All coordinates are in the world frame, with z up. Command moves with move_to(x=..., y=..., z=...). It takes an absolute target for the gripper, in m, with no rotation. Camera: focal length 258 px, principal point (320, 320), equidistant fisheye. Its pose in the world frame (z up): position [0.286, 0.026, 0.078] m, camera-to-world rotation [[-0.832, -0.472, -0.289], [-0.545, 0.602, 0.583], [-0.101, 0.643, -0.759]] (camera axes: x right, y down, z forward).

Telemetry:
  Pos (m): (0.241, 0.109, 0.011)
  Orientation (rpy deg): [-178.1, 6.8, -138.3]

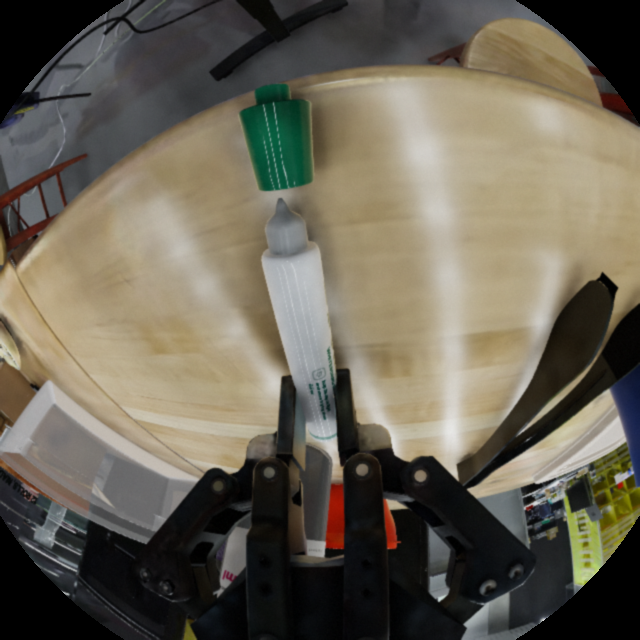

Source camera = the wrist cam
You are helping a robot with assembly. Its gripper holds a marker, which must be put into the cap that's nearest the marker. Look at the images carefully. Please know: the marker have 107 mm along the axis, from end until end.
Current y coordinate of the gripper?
0.109 m
